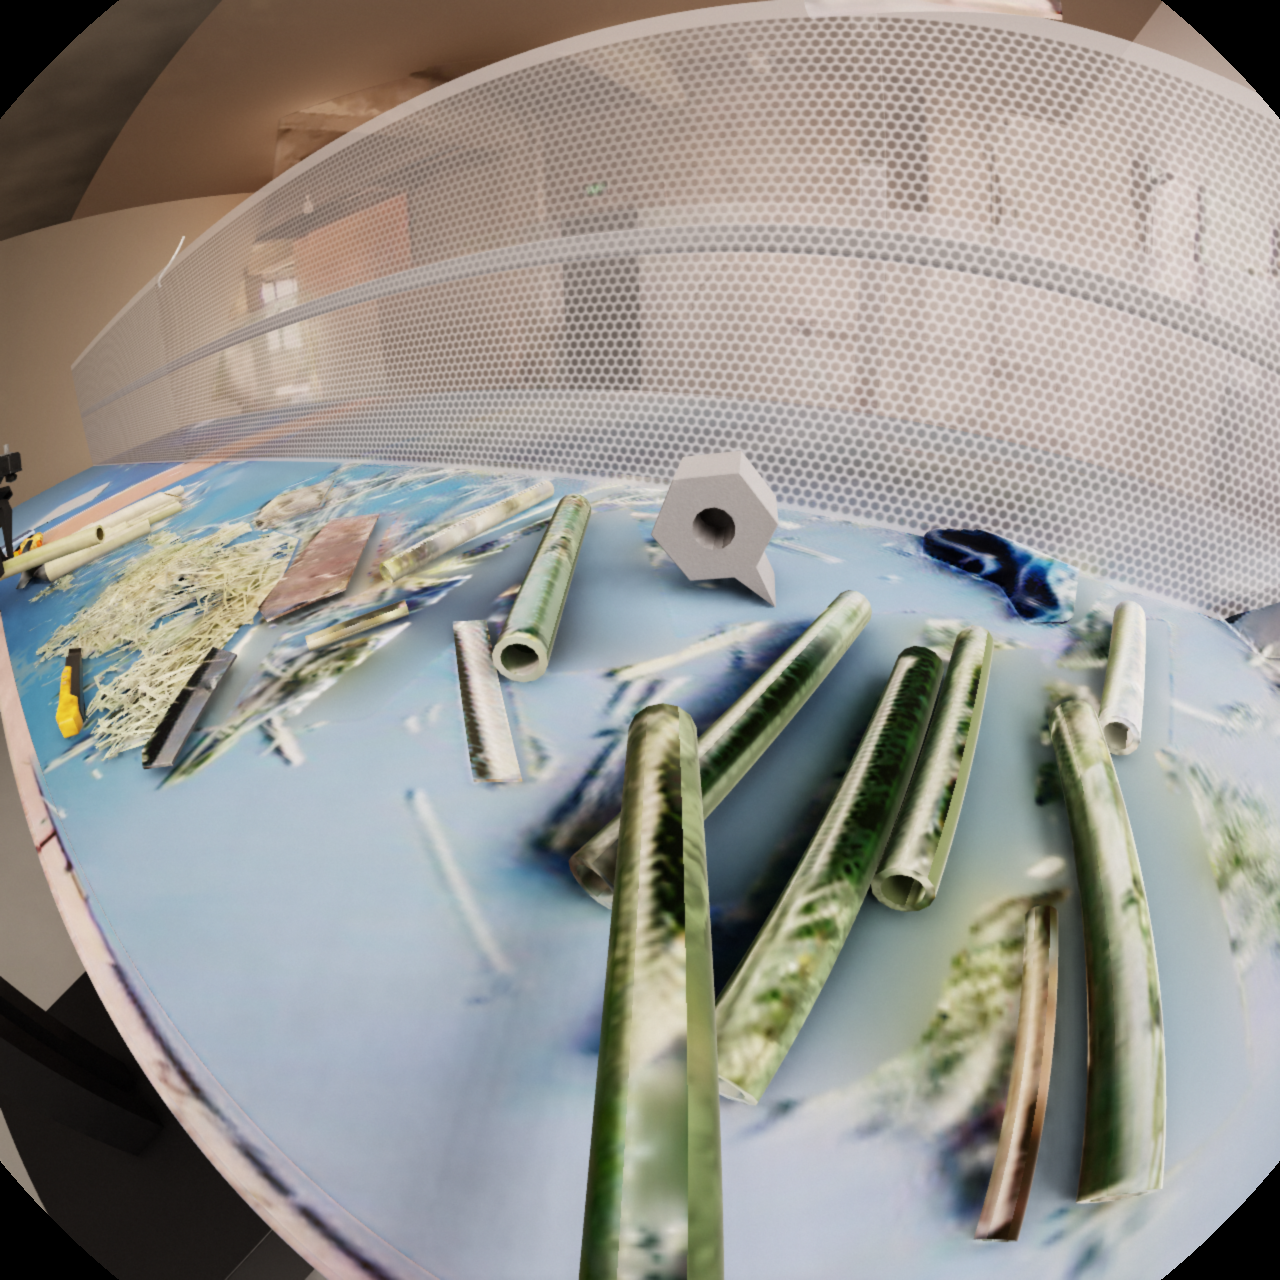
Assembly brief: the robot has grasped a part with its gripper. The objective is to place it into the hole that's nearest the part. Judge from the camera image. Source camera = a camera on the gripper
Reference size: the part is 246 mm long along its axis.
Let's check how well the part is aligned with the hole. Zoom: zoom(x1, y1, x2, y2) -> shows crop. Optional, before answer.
zoom(290, 420, 890, 1020)
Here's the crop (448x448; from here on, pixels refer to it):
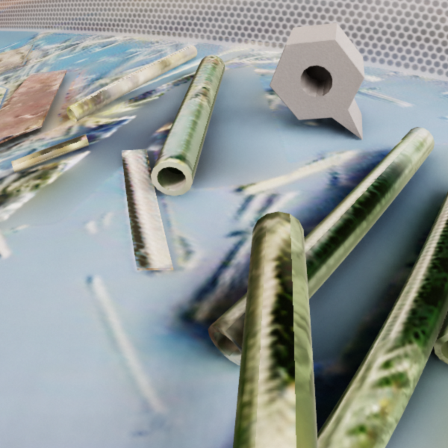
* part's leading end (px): [278, 233]
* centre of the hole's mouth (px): [316, 81]
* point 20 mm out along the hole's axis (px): [314, 90]
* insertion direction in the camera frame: [0.18, -0.54, 0.82]
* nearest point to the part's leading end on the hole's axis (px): [287, 227]
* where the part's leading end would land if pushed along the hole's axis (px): [310, 86]

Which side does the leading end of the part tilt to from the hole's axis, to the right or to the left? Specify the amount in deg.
7.5° left

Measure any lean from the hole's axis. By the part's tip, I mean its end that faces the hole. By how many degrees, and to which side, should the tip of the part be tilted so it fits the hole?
7.5° to the right

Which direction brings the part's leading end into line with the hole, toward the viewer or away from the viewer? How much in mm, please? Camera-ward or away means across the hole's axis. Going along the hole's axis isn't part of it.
6 mm toward

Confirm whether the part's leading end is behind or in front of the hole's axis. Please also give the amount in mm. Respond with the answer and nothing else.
6 mm behind

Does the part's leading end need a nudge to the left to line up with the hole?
no

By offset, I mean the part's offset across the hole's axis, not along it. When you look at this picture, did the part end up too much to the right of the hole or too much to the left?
left

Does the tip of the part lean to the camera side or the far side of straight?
It leans to the far side, by 8.2°.
